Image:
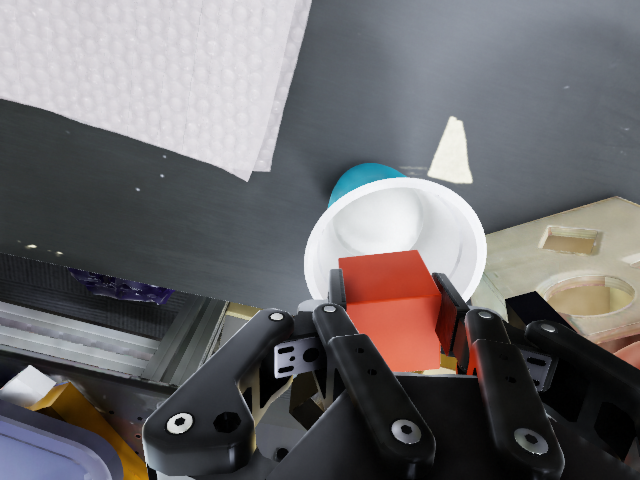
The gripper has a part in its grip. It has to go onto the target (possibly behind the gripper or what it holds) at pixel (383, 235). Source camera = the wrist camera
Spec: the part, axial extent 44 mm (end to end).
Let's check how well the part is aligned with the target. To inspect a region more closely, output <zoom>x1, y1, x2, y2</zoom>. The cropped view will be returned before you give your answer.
<zoom>270, 170, 460, 360</zoom>
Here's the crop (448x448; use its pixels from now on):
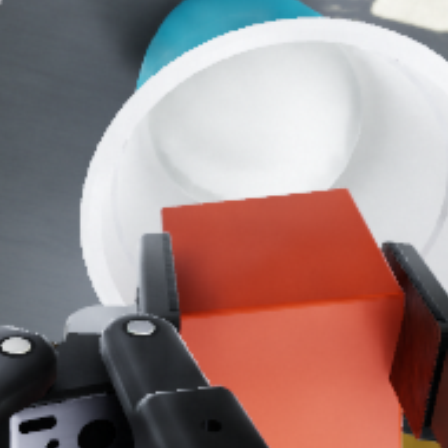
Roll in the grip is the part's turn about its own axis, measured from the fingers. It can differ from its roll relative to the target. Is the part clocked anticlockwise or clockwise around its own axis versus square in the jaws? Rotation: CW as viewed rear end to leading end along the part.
Anticlockwise
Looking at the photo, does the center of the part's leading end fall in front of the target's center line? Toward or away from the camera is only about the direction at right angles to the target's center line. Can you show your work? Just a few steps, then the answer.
Leading end at [258, 275], target at [268, 154]
Gap along the axis ≈ 41.3 mm
Pushed straight on, it lands at [237, 197]
Its miss has a component of 31.2 px away from the viewer
Scale that way ≈ 3.11 px/mm
Offset = 31.2 / 3.11 = 10.0 mm
So: No
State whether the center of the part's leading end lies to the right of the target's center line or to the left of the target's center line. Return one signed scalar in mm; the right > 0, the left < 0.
-12.0
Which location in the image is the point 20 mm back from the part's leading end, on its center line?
[271, 324]
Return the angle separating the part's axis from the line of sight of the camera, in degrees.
34 degrees
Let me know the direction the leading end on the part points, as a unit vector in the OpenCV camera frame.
[0.02, -0.43, 0.90]
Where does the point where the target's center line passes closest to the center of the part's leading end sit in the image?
[296, 226]
